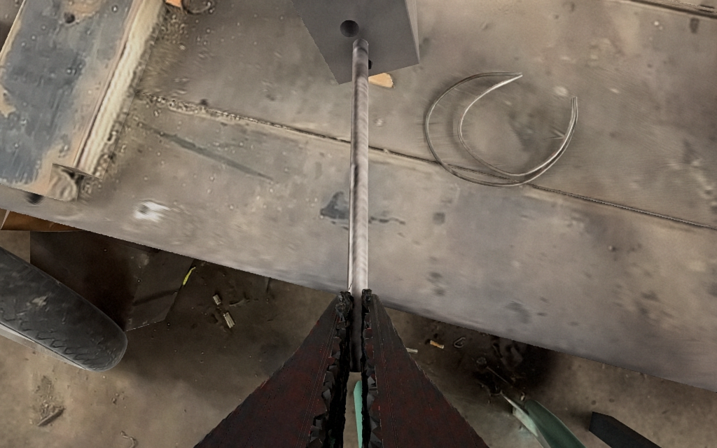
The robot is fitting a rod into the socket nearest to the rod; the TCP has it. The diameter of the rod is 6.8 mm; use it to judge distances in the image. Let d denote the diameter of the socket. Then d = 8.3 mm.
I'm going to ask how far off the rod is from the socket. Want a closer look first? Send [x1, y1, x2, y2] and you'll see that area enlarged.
[300, 0, 400, 100]
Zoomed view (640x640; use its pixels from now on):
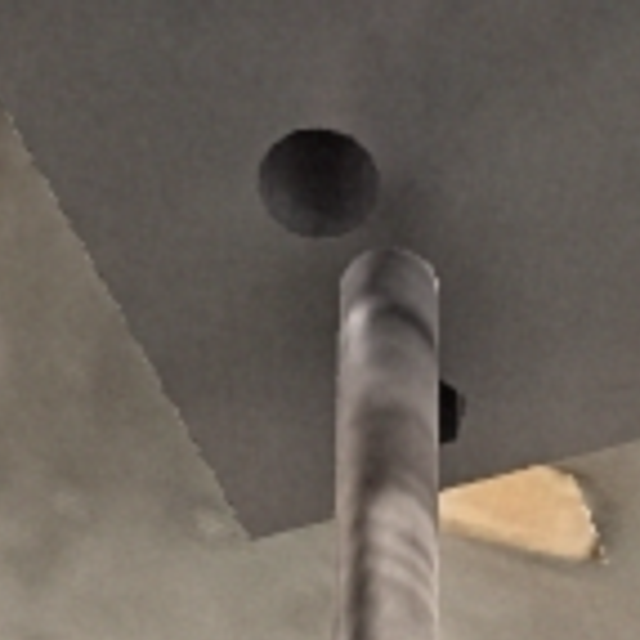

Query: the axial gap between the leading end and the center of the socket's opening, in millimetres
3.9

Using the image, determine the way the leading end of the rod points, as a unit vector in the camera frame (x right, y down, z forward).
[0.01, -0.94, 0.34]

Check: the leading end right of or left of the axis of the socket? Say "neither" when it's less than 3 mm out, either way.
right

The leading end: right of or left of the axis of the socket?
right

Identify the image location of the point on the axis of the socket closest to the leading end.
(317, 229)

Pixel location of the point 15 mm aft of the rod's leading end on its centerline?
(387, 460)

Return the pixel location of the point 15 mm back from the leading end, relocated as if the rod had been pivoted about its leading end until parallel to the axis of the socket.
(387, 465)

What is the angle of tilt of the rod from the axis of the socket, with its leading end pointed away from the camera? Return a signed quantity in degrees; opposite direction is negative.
+1.5

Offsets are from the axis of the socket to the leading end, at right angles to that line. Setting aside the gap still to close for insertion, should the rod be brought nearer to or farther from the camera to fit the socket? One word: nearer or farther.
nearer

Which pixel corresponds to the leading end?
(389, 290)

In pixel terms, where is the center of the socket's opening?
(318, 184)

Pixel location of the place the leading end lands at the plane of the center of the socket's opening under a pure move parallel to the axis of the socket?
(390, 247)

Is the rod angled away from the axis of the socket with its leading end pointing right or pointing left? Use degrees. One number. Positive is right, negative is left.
+0.1

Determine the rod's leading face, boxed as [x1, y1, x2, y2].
[341, 247, 438, 332]

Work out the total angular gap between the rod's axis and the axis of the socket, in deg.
1.5
